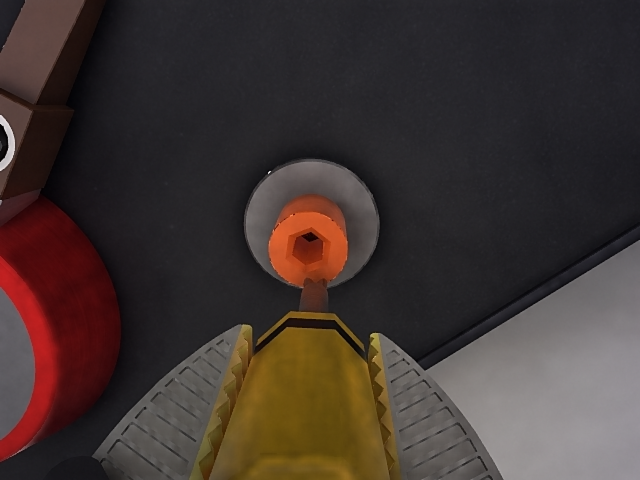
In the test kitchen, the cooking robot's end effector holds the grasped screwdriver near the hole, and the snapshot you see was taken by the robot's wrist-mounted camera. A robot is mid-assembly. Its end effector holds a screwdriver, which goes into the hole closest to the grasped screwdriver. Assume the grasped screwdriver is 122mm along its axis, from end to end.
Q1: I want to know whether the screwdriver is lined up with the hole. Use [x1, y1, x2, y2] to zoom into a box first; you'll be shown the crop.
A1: [200, 200, 380, 380]
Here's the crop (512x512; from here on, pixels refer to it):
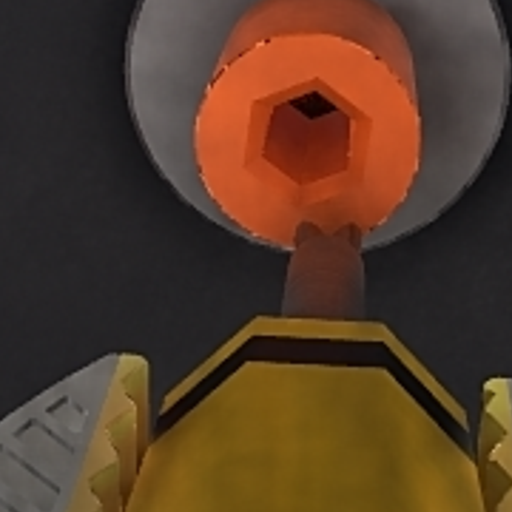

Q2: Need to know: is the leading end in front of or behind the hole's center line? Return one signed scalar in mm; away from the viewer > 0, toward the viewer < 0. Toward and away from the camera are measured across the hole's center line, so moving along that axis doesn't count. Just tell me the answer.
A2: 12.8

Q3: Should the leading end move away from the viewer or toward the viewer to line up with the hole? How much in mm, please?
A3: 12.8 mm toward

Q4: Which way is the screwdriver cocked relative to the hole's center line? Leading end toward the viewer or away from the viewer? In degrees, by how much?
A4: 6.4 degrees away

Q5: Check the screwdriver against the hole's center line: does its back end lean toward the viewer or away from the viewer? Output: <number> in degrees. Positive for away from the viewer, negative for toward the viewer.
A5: -6.4

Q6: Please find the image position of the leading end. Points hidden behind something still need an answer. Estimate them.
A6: (327, 249)

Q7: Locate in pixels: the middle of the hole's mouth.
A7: (307, 143)

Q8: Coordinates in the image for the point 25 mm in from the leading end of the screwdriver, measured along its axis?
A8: (323, 309)

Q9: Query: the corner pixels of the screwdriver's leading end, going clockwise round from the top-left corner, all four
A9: (299, 218), (359, 221), (356, 279), (296, 276)

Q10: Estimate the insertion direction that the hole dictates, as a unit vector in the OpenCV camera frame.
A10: [0.02, -0.28, 0.96]

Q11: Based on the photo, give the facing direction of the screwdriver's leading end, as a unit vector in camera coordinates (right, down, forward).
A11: [0.01, -0.17, 0.99]

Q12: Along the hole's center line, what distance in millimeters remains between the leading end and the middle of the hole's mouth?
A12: 2.0 mm

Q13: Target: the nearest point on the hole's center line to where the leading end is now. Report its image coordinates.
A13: (306, 148)

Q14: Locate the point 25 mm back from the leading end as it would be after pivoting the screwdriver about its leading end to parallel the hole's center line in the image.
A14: (320, 334)

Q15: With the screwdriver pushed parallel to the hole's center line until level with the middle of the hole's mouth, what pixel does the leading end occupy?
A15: (328, 243)
